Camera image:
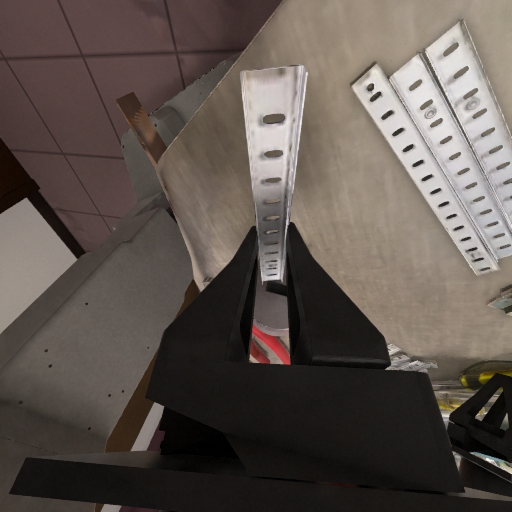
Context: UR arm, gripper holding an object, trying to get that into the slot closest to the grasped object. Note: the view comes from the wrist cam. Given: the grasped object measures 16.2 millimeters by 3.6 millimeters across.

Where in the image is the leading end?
(272,281)
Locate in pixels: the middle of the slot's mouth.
(280,289)
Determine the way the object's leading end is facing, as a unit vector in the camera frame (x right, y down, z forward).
[0.06, 0.42, 0.91]
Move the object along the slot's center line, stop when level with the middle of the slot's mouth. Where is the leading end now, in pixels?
(271,287)
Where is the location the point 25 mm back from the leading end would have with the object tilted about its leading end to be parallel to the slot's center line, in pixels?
(272,271)
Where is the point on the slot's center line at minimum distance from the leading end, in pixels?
(281,284)
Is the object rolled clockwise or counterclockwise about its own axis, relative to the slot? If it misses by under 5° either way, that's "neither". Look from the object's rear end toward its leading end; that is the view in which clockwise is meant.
Counterclockwise
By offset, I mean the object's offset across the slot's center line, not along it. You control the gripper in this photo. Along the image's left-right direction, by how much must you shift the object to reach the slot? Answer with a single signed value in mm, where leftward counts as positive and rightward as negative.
-7 mm
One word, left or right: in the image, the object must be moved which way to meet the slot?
right
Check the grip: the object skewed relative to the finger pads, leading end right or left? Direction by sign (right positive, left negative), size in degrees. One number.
0.2
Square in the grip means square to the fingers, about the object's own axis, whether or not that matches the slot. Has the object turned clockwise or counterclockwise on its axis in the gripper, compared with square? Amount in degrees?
7.8° counterclockwise
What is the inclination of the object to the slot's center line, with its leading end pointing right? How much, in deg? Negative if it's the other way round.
1.4
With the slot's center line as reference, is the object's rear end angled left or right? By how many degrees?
1.4° left
